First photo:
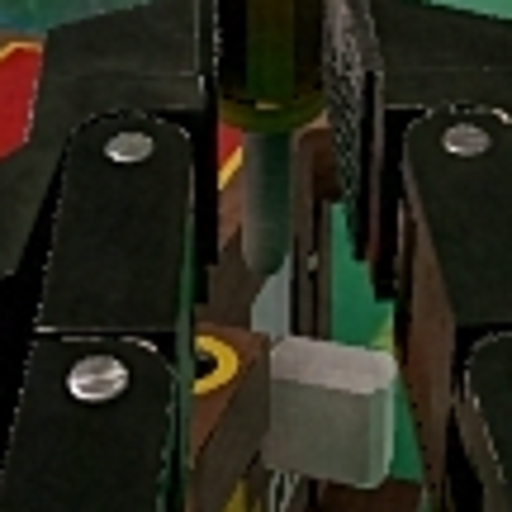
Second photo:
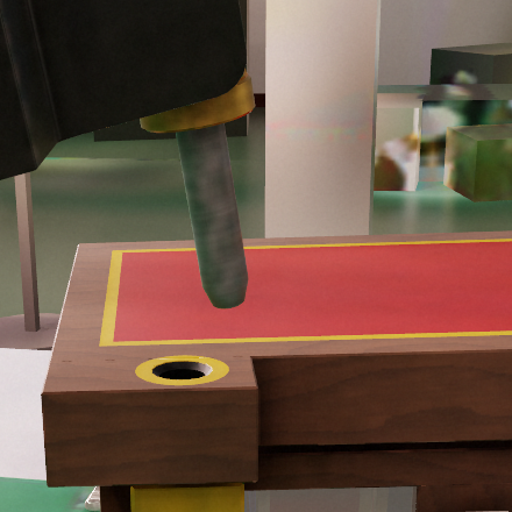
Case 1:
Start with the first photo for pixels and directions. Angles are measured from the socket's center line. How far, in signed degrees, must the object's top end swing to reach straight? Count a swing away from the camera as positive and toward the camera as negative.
+9°
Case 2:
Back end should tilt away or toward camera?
away
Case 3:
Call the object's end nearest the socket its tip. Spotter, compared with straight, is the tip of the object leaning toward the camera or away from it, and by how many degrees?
Away from the camera, 9°
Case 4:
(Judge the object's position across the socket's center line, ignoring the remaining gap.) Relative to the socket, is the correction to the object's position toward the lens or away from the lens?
Toward the lens
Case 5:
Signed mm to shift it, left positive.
10.0 mm
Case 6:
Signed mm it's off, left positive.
-10.0 mm
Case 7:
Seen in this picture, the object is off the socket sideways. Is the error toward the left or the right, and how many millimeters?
Toward the right, 10.0 mm
